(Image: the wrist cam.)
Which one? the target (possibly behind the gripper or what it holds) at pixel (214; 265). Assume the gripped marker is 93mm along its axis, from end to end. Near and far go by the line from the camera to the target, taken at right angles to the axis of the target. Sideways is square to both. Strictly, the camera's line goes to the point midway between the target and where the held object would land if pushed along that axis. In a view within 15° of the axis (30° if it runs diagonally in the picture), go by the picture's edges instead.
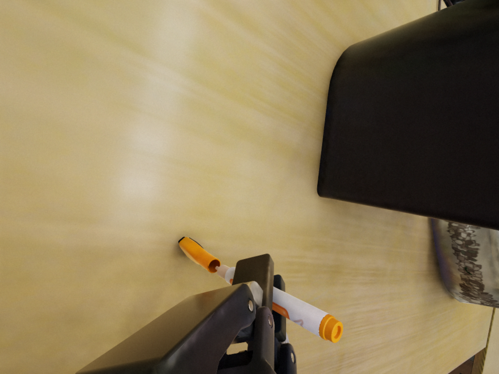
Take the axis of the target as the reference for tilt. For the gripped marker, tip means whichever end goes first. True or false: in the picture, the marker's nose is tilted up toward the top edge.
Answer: False
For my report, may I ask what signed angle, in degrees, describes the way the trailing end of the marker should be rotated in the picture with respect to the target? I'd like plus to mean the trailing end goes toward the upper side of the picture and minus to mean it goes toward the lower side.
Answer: -4°
